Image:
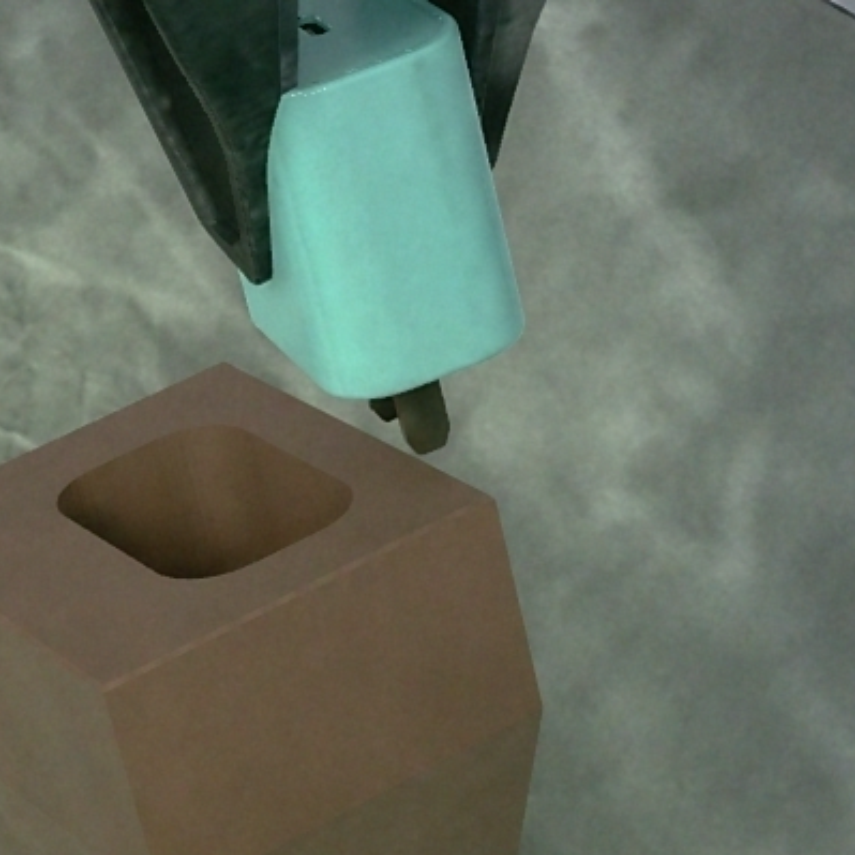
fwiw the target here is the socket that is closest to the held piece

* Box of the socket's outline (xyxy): [58, 424, 352, 579]
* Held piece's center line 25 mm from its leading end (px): [371, 262]
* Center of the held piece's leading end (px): [413, 433]
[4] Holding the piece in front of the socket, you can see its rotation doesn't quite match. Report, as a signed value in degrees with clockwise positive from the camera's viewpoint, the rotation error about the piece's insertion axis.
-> +11 degrees
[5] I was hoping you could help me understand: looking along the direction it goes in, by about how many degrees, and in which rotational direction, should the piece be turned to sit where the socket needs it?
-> 11° counterclockwise
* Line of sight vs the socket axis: 64 deg
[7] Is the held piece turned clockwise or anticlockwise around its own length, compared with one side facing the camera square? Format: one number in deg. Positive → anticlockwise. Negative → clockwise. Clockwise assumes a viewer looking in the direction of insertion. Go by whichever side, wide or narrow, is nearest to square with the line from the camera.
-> 16
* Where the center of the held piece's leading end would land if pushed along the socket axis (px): [417, 450]
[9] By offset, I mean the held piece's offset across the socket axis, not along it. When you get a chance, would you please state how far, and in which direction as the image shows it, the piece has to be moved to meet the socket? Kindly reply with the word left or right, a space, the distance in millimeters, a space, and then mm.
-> left 29.0 mm
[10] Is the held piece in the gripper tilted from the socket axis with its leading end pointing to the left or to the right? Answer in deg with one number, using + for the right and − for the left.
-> 0
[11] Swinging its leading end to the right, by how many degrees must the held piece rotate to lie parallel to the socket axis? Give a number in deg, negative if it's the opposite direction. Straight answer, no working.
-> 0
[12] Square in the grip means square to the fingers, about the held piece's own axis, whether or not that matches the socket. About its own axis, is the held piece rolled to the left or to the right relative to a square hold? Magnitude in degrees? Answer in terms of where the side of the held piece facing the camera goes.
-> 11 deg left
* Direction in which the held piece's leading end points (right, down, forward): [0.24, 0.87, 0.44]
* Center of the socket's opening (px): [202, 499]
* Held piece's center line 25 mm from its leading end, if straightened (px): [372, 261]
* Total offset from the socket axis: 29.1 mm
